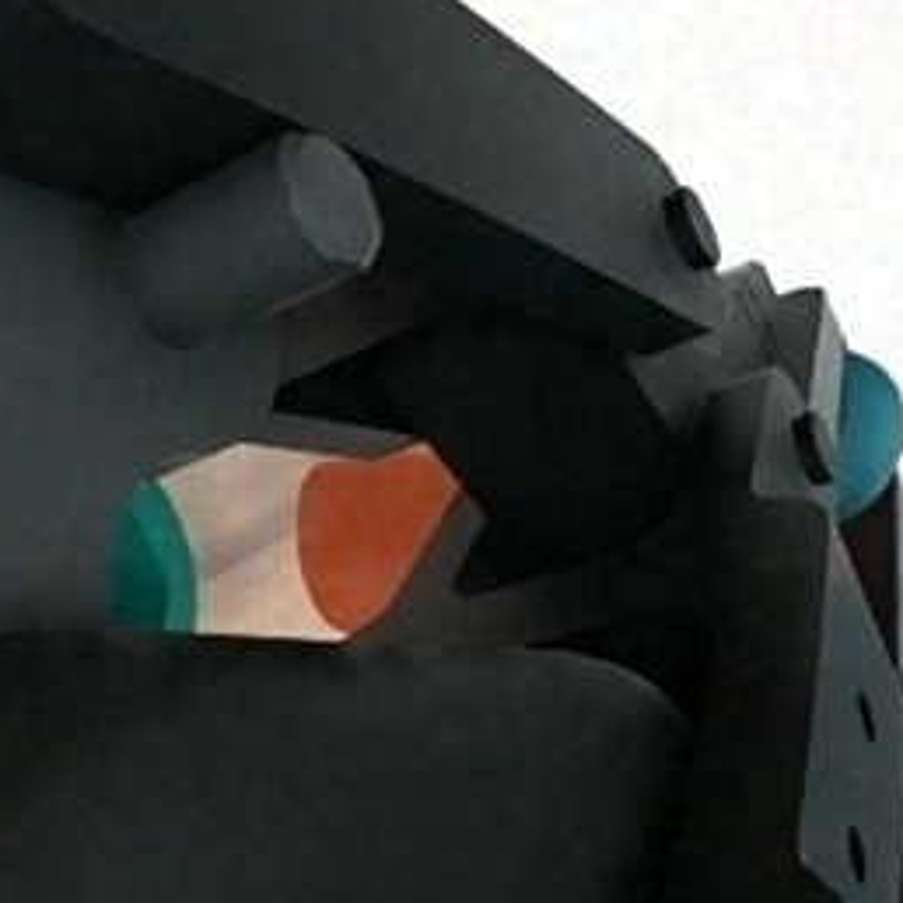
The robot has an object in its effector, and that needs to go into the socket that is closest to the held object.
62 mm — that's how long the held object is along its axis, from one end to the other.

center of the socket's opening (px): (115, 577)
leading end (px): (336, 547)
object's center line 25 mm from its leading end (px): (553, 510)
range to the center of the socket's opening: 15.9 cm
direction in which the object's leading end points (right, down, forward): [-0.89, 0.17, 0.43]
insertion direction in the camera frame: [-0.86, 0.19, 0.46]
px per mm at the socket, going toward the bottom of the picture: 8.2
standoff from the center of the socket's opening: 31.0 mm
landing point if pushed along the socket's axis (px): (117, 590)
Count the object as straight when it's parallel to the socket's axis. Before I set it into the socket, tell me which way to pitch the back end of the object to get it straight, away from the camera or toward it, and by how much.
Toward the camera by 2°
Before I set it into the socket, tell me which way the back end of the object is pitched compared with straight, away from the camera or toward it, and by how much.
Away from the camera by 2°
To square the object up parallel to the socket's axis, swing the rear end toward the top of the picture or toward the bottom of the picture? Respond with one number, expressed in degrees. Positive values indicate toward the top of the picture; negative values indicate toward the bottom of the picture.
2
